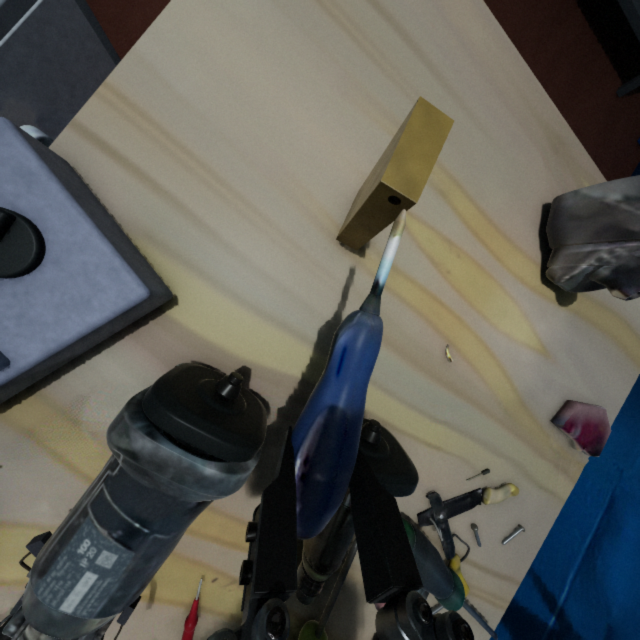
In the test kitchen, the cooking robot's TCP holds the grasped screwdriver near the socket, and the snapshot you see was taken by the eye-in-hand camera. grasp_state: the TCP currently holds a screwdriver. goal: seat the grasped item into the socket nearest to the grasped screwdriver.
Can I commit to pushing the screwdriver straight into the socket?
No. Tilt the screwdriver's rear end 7° left and 9° towards the camera, pivoting on its leading end. Shift the screwdriver 6.3 mm left and 8.0 mm away from the camera. Then push it straight in.
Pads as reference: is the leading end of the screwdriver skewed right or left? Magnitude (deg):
0°
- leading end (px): (404, 209)
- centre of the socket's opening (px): (394, 200)
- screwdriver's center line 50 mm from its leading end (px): (371, 313)
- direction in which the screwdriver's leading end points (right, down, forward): [0.28, -0.95, -0.11]
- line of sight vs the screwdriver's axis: 67°
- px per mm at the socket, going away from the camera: 1.3
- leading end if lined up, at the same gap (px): (387, 214)
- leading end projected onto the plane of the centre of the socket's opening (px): (411, 194)
